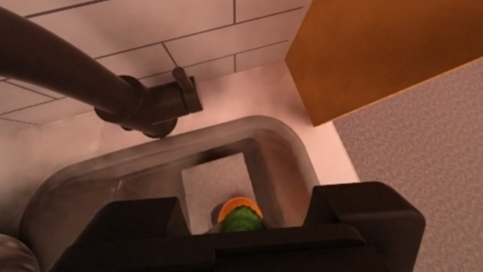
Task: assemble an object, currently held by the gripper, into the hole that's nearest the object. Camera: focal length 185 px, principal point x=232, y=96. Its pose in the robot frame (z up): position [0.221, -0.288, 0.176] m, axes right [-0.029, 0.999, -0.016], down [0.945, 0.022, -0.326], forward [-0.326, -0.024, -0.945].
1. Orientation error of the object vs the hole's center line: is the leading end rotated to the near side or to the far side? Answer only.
far side
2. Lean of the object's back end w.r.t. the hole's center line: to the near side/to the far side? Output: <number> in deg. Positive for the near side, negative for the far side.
5
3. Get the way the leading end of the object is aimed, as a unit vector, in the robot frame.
[0.09, 0.01, -1.00]
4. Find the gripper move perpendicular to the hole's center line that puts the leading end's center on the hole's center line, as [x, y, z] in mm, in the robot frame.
[6.0, -10.1, 0.0]
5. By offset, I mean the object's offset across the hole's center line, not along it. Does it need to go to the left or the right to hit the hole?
left
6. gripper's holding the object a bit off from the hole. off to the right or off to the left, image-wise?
to the right
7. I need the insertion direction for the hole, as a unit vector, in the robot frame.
[0.00, 0.00, -1.00]
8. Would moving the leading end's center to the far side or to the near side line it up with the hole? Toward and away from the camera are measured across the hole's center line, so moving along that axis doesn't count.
far side
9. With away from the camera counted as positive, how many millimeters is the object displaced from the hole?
-5.9 mm
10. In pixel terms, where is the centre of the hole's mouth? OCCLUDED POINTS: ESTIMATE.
x=228, y=225
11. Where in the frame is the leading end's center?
x=240, y=220
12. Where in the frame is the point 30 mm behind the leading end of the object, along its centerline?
x=241, y=229
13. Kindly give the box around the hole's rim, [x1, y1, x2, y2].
[207, 201, 250, 251]
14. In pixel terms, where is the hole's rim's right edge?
x=250, y=226
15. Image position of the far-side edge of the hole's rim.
x=228, y=251
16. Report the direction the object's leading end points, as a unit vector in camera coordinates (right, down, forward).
[0.02, 0.41, 0.91]
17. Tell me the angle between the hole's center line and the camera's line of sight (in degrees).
16°
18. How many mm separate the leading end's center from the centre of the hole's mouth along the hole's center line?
Hard to tell from this far: about 1 to 22 mm. A closer look would settle it.
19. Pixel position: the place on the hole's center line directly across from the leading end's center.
x=228, y=228
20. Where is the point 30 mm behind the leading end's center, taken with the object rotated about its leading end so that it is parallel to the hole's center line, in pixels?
x=241, y=233
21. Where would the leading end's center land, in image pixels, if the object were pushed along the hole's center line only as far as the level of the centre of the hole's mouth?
x=240, y=218
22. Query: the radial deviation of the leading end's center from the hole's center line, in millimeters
11.7 mm
